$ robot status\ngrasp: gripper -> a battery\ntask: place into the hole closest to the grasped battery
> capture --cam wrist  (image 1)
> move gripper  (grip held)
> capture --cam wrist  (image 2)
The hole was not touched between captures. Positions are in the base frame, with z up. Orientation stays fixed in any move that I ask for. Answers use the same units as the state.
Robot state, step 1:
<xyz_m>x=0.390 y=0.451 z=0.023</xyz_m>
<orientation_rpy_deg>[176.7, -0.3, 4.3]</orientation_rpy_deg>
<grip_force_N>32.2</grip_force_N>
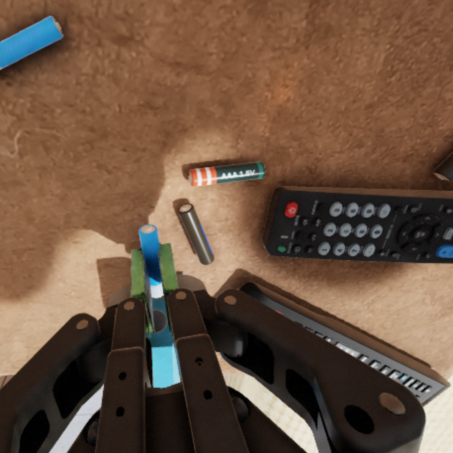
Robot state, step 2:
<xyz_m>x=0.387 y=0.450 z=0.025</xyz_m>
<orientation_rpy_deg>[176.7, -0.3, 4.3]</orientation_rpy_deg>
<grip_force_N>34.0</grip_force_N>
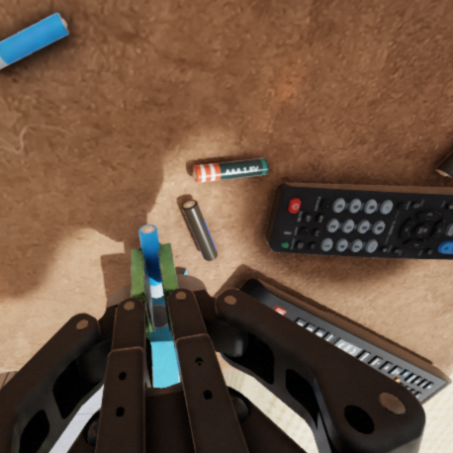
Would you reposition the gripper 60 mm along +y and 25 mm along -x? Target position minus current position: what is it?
x=-0.025 y=0.060 z=0.000
